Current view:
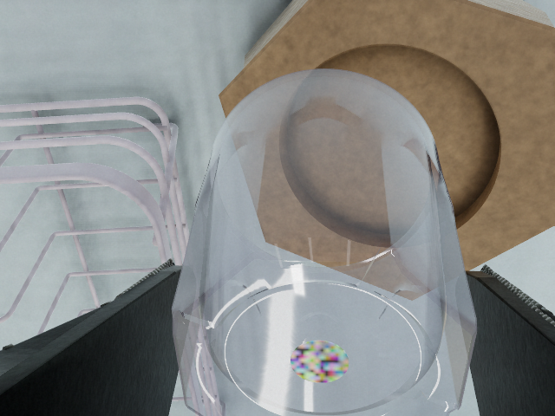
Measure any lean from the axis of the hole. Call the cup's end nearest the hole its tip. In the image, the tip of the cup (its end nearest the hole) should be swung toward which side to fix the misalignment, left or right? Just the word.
right
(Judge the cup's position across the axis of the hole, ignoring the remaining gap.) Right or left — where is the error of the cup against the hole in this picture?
Left
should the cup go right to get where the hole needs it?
yes
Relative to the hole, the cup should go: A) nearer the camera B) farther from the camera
A
